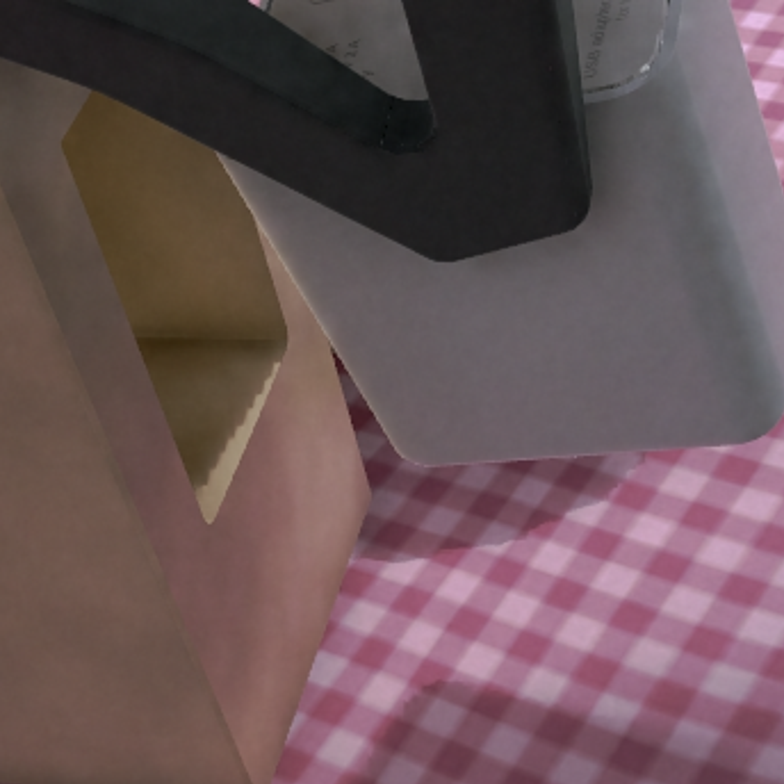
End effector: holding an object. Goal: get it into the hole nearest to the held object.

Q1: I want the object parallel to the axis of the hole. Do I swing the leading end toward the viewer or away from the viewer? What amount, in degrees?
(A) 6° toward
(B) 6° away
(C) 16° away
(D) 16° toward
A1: A
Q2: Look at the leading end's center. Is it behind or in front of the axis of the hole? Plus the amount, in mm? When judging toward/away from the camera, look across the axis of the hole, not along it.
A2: 6.1 mm behind
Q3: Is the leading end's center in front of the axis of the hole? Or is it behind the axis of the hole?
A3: Behind
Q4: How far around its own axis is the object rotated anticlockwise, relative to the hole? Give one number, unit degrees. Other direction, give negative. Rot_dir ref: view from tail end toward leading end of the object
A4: 8
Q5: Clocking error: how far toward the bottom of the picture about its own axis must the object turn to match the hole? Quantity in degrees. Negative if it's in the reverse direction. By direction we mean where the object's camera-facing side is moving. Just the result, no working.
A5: -8
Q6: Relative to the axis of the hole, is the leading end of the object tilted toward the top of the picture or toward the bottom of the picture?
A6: Down
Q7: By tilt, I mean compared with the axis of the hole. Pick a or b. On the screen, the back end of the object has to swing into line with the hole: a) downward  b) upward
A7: a
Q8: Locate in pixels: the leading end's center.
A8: (332, 235)
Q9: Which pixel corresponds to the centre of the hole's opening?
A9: (192, 256)
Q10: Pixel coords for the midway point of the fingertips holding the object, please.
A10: (543, 119)
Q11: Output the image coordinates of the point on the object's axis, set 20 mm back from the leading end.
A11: (527, 207)
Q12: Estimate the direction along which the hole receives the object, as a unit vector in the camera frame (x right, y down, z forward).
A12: [-0.93, -0.06, 0.35]
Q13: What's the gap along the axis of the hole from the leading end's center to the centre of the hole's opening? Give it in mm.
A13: 12.1 mm
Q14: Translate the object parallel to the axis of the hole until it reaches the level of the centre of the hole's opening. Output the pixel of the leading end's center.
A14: (218, 235)
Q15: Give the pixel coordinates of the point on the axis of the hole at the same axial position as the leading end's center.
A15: (310, 256)
